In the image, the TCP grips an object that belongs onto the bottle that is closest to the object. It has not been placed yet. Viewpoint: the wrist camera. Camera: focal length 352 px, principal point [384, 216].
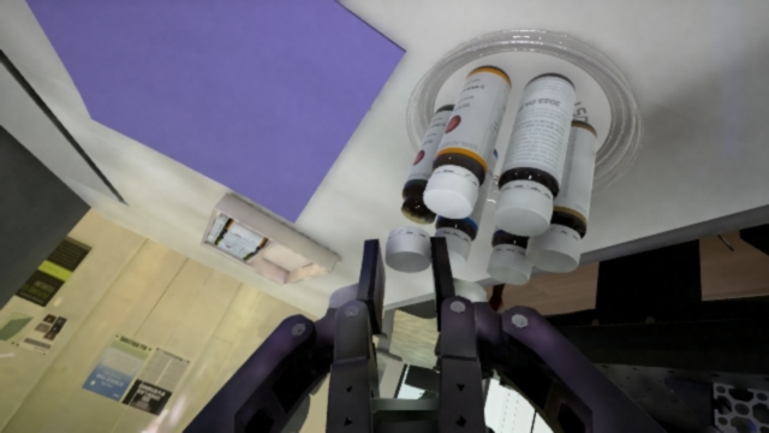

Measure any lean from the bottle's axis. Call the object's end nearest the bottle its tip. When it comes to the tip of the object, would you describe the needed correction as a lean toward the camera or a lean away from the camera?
Toward
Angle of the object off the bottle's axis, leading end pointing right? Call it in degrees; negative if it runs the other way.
-14
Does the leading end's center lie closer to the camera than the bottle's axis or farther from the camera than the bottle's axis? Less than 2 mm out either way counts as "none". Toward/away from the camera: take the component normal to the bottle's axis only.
closer
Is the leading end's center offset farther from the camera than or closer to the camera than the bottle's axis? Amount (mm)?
closer, 3.3 mm
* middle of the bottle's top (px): [417, 214]
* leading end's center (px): [409, 238]
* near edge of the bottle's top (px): [420, 206]
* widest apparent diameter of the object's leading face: 43 px
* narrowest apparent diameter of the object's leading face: 22 px
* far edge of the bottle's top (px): [414, 222]
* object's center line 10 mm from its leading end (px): [408, 256]
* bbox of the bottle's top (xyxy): [401, 204, 434, 224]
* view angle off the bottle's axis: 62°
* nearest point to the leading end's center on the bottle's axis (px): [408, 240]
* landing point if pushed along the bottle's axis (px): [419, 211]
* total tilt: 17°
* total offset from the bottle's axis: 3.3 mm
